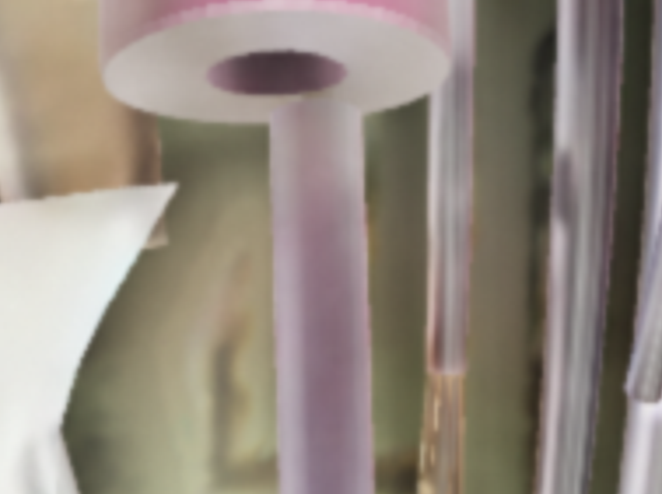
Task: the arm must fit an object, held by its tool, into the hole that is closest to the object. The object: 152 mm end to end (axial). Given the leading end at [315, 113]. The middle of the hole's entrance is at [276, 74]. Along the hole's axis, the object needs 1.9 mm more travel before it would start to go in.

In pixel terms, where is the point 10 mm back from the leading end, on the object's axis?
[322, 286]

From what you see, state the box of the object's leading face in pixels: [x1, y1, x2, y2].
[269, 98, 360, 127]

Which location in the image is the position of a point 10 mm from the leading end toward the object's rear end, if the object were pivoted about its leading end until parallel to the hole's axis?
[321, 286]

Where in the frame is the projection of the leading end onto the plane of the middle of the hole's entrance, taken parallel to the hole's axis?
[314, 82]

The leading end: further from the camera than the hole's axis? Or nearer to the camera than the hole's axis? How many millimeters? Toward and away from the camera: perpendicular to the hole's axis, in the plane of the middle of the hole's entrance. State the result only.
2 mm further
